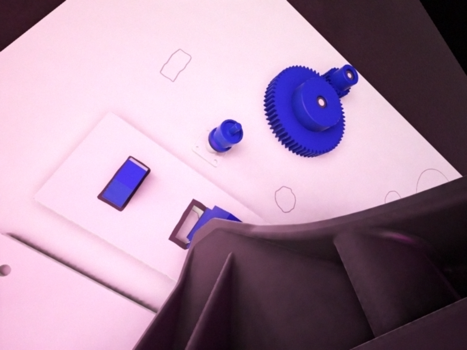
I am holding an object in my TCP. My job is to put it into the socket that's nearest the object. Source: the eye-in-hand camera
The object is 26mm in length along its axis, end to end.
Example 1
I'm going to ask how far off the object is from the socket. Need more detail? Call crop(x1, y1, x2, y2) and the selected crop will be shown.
crop(150, 170, 250, 270)
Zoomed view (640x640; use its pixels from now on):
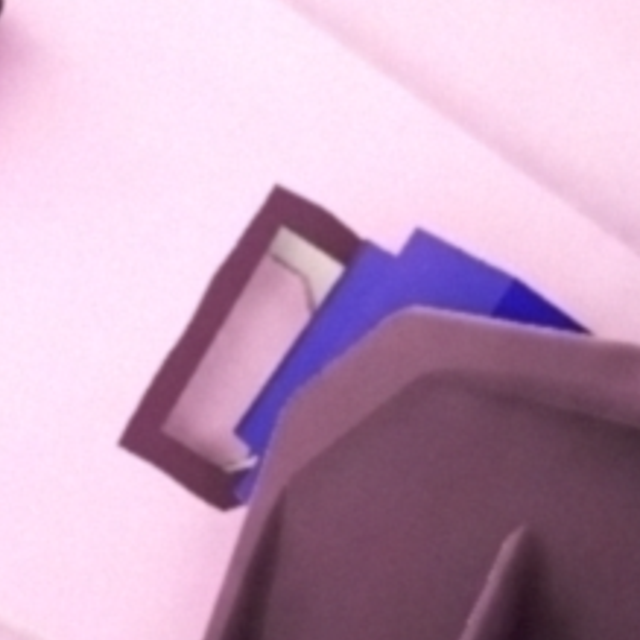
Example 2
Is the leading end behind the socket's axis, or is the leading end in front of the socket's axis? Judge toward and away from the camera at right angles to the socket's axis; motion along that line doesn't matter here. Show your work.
Leading end at [340, 361], socket at [275, 357]
Gap along the axis ≈ 7.8 mm
Pushed straight in, it lands at [303, 367]
Its miss has a component of 26.3 px away from the viewer
Scale that way ≈ 12.54 px/mm
Offset = 26.3 / 12.54 = 2.1 mm
Final answer: Behind
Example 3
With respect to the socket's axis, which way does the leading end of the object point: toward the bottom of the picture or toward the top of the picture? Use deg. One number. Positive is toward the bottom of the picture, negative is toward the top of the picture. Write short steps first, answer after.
Leading end at [340, 361]
10 mm back along its center line: [390, 399]
If it were straight, that would be at [393, 352]
The difference has a component of 45.6 px toward the bottom of the picture
At about 14.94 px/mm, that's 45.6 / 14.94 = 3.1 mm
Its rear end leans asin(3.1 / 10) = 18° that way, so its leading end points toward the top of the picture
Final answer: -18
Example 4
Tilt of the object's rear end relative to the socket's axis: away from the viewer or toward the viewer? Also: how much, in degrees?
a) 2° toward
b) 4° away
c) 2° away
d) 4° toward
d
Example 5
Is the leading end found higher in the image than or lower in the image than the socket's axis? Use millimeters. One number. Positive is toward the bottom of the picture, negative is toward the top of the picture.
+1.2
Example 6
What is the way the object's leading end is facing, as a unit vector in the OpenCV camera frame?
[-0.43, -0.10, 0.90]
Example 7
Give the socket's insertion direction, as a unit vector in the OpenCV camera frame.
[-0.45, 0.21, 0.87]
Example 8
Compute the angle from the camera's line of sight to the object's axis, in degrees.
25°
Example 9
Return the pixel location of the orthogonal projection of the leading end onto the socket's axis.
[311, 350]
